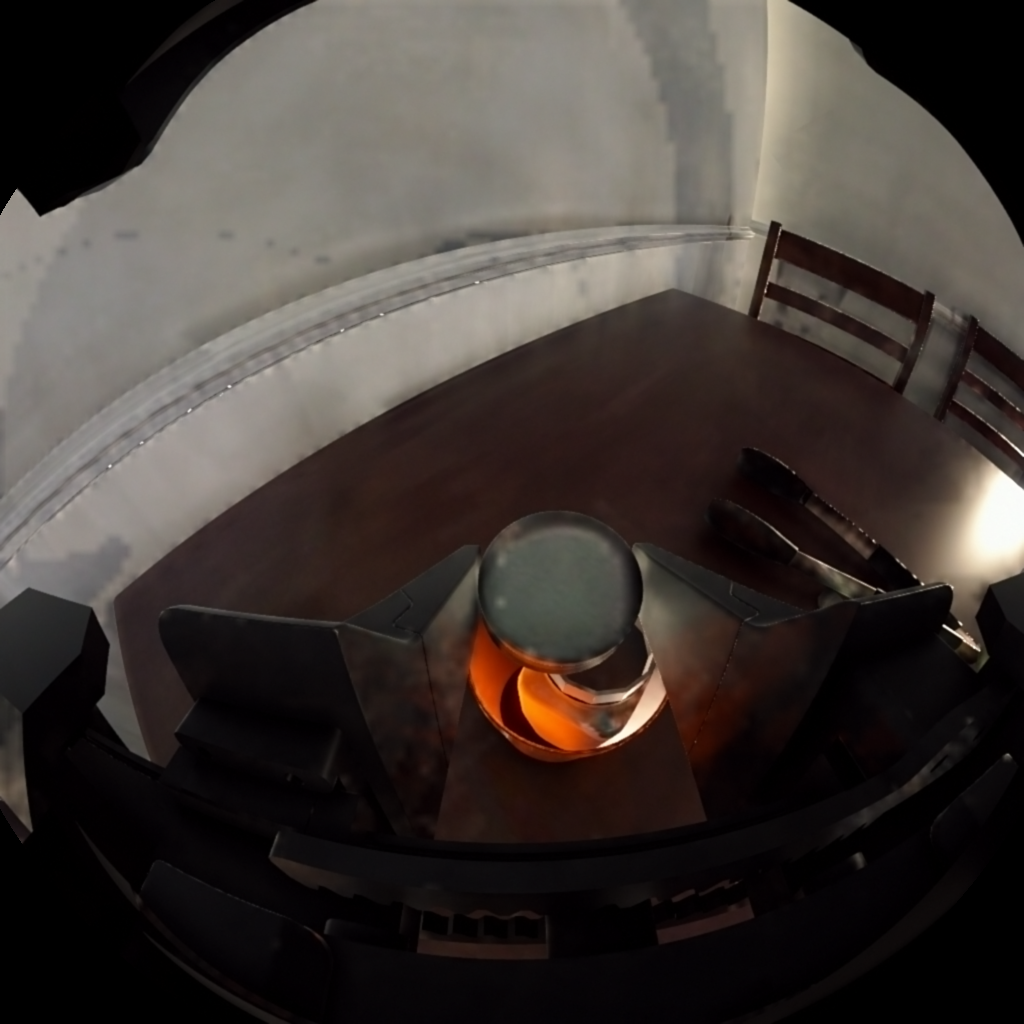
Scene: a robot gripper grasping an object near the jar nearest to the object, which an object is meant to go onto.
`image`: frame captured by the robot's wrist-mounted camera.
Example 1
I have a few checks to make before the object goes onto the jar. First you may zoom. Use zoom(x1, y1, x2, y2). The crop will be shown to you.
zoom(390, 490, 720, 820)
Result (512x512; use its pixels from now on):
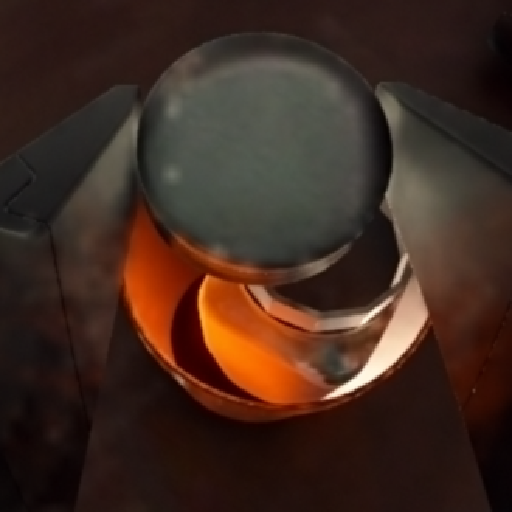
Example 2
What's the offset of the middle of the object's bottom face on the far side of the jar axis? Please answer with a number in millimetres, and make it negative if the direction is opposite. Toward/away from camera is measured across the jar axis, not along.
0.5
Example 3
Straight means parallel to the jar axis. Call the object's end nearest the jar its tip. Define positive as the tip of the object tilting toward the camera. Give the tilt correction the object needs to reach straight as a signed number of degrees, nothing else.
8
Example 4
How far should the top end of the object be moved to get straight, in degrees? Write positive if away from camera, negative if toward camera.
+8°
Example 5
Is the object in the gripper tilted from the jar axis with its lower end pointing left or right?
left
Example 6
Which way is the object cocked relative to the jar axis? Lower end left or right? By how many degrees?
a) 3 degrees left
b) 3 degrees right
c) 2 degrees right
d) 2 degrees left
a
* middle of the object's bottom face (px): (259, 169)
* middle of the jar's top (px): (330, 232)
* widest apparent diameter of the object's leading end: 238 px
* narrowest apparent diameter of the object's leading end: 219 px
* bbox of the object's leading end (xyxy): [139, 66, 375, 287]
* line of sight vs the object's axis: 22 degrees
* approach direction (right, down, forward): [0.02, 0.67, 0.74]
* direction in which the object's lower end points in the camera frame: [0.00, 0.56, 0.83]
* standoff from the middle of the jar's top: 16.1 mm
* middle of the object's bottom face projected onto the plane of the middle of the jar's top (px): (253, 209)
